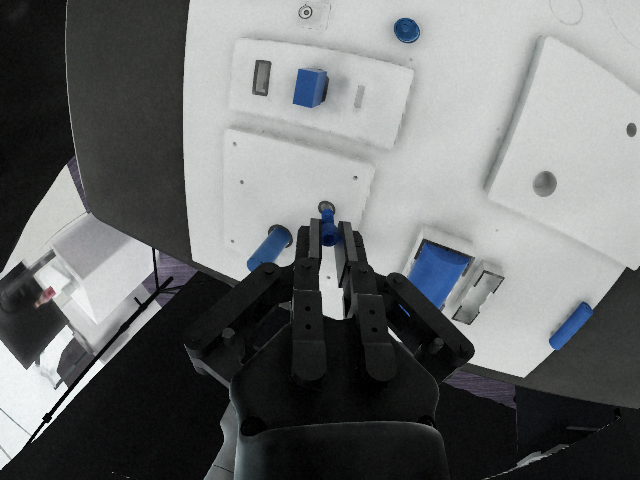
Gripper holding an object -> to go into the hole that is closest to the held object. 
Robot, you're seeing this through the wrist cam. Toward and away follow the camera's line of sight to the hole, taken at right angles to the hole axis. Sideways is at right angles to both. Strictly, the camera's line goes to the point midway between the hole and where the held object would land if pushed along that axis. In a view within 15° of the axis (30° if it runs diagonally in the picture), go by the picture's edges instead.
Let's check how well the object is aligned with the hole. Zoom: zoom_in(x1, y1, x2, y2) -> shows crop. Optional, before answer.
zoom_in(270, 170, 370, 270)
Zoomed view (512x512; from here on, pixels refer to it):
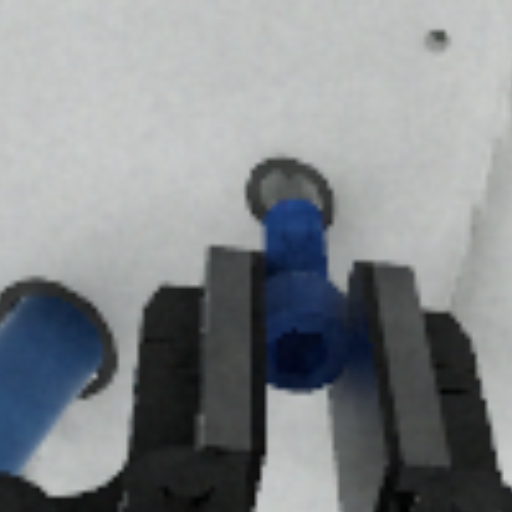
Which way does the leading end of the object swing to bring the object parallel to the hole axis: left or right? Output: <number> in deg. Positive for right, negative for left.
+18
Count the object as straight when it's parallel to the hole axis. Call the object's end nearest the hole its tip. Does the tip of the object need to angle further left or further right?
Further right
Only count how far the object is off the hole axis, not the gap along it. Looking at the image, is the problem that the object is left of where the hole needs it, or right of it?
It's right of it.
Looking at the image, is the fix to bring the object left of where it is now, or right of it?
The fix is to bring it left.
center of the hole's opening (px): (289, 199)
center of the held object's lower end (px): (293, 221)
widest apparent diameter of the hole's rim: 65 px
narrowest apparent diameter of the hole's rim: 54 px
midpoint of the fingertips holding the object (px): (298, 350)
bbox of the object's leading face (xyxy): [263, 195, 324, 246]
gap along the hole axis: 4 mm
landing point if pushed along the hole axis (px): (303, 206)
